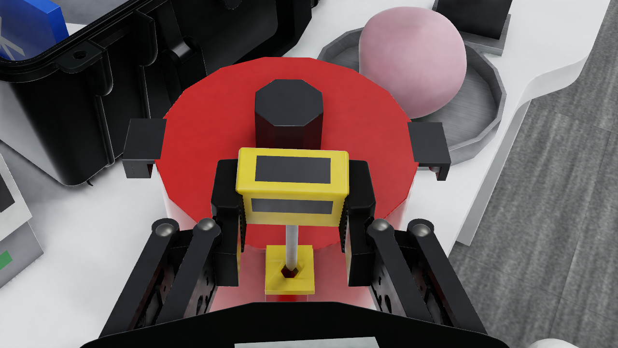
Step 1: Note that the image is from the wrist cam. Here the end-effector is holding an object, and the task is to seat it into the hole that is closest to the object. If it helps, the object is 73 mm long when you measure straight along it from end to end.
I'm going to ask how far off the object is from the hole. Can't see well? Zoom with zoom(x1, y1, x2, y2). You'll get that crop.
zoom(230, 210, 340, 320)
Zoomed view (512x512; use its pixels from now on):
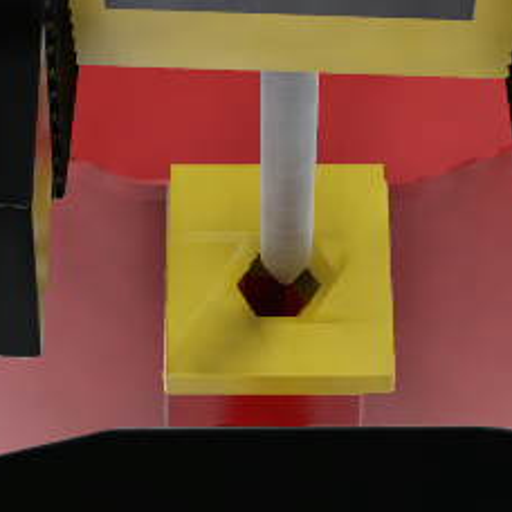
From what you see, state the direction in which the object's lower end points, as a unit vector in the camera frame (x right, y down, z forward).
[-0.03, 0.50, 0.87]
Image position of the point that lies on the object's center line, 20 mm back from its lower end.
[287, 176]
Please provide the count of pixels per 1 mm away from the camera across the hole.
10.8
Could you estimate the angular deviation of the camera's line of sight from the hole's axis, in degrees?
32
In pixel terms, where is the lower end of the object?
[285, 276]
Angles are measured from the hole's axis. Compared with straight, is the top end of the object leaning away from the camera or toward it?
Toward
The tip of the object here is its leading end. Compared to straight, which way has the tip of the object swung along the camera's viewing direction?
Away from the camera
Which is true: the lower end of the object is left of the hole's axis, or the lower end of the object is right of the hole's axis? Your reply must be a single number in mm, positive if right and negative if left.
0.6
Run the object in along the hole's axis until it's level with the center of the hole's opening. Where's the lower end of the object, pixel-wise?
[285, 286]
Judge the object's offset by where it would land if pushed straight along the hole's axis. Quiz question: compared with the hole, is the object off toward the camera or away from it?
Toward it
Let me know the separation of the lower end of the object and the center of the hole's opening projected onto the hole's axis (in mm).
1.5
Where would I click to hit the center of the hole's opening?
[278, 276]
